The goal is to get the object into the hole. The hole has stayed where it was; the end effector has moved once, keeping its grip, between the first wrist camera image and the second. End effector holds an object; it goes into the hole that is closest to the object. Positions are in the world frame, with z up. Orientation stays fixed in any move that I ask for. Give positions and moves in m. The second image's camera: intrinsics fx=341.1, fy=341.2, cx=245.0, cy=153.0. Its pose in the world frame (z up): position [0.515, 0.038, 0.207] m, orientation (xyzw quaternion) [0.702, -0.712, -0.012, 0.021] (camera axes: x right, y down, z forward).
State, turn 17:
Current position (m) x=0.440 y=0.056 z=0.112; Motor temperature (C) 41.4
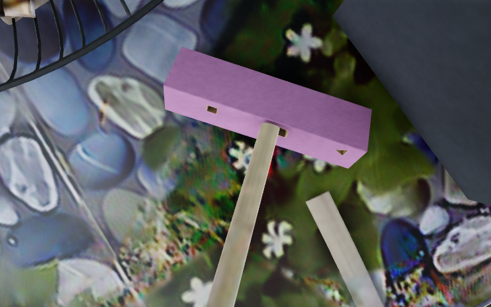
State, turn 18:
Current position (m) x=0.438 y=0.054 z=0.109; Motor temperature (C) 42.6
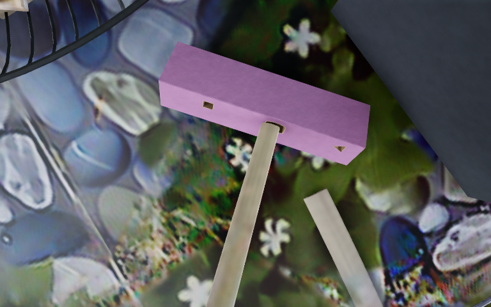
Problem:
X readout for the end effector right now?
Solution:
0.438
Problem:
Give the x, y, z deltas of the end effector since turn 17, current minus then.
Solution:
x=-0.002 y=-0.002 z=-0.003
